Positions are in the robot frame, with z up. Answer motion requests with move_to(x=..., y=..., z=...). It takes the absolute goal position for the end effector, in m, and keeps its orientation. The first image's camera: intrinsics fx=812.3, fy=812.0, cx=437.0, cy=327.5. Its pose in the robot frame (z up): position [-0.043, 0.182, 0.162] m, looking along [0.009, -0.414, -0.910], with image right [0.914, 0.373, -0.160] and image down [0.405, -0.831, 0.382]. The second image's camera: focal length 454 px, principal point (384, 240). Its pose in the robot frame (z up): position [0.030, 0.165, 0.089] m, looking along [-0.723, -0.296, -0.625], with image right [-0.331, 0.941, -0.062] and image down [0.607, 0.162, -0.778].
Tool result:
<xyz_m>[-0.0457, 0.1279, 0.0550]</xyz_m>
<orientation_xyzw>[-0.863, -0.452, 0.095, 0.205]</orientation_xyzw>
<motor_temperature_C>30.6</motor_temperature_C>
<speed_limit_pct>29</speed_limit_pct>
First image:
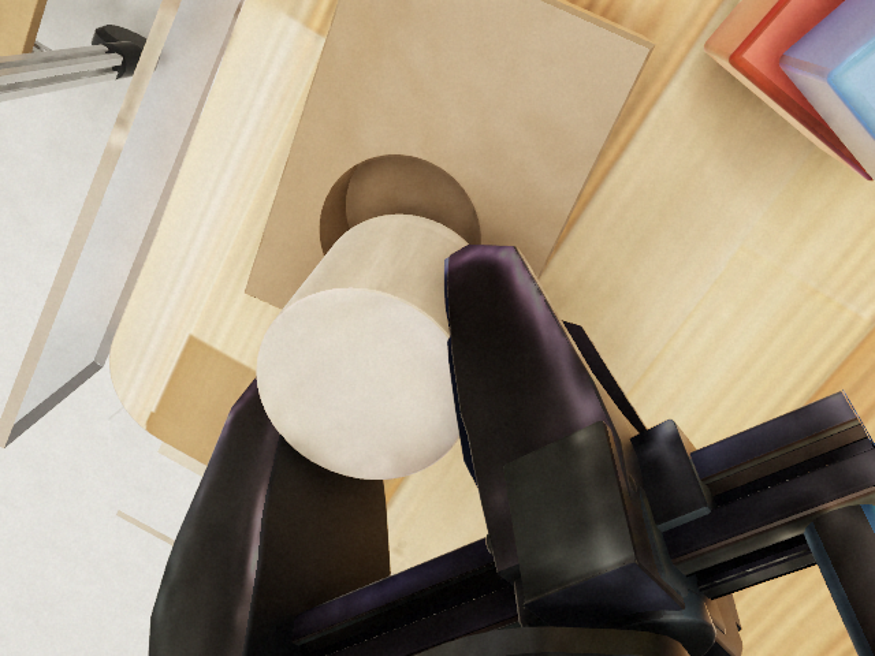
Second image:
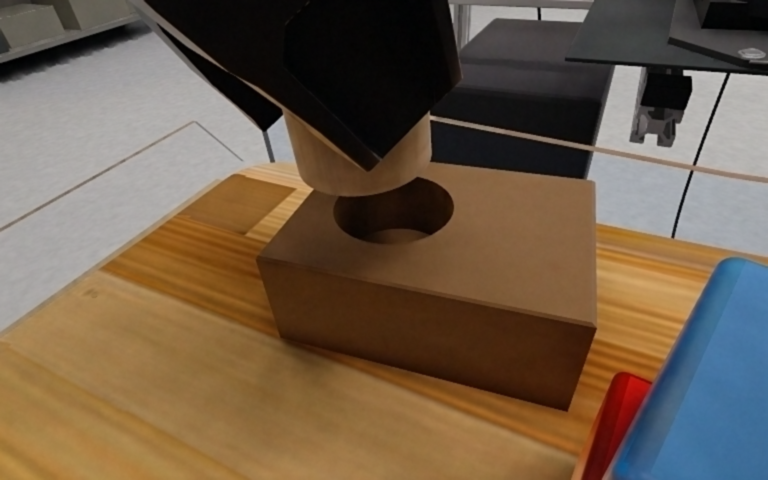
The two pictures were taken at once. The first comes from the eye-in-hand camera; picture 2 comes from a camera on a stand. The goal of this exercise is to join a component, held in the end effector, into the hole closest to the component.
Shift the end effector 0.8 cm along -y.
move_to(x=-0.0457, y=0.1199, z=0.0550)
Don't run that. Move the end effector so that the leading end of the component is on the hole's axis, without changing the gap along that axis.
move_to(x=-0.0516, y=0.1315, z=0.0550)
